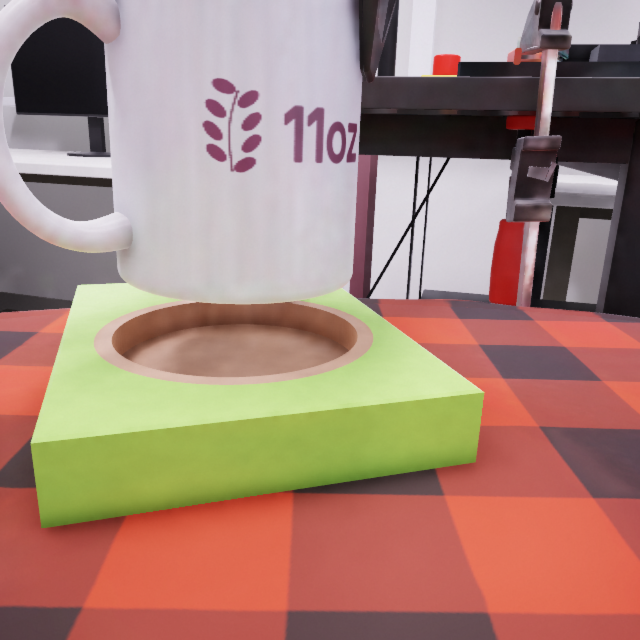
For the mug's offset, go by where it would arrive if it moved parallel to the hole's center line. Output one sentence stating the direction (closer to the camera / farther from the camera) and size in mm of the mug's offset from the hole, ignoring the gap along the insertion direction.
The mug is 11 mm farther from the camera.

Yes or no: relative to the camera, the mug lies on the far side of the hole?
Yes
